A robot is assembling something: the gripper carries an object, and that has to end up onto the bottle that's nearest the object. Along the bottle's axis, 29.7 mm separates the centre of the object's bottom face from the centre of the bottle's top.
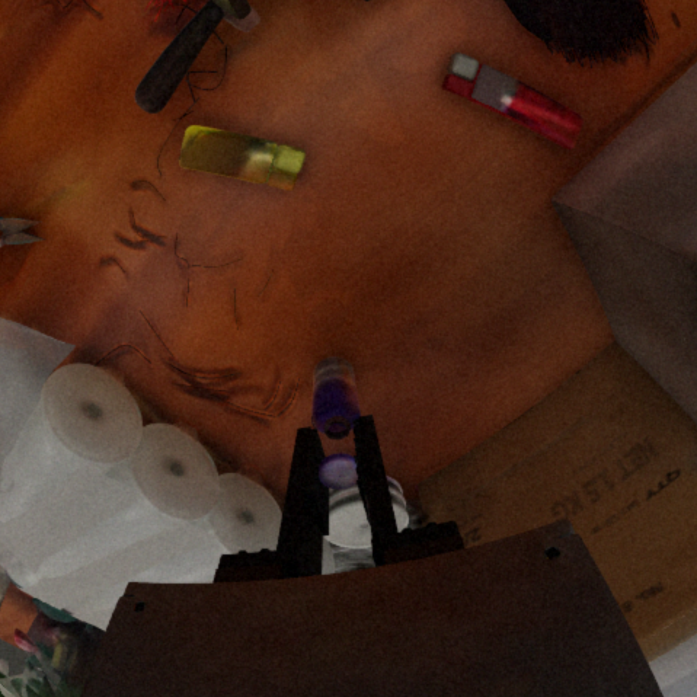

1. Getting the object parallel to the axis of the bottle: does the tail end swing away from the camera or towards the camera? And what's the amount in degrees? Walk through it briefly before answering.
If it were straight, the object would be seen about 49° from end-on
It's seen about 37° from end-on
Its tail end leans 49 - 37 = 12° towards the camera, so its leading end points away from the camera
Final answer: Away, 12°
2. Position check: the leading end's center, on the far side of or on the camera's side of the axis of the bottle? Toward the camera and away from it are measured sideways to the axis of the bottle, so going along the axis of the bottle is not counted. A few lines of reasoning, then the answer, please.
Leading end at (339, 466), bottle at (337, 430)
Gap along the axis ≈ 29.7 mm
Pushed straight on, it lands at (335, 421)
Its miss has a component of 9.4 px towards the camera
Scale that way ≈ 1.45 px/mm
Offset = 9.4 / 1.45 = 6.5 mm
Final answer: Camera's side
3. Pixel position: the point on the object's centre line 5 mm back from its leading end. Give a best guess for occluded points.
(339, 473)
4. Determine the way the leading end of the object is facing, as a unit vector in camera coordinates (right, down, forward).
[0.01, -0.33, 0.94]
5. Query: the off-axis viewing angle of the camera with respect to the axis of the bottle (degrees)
44°
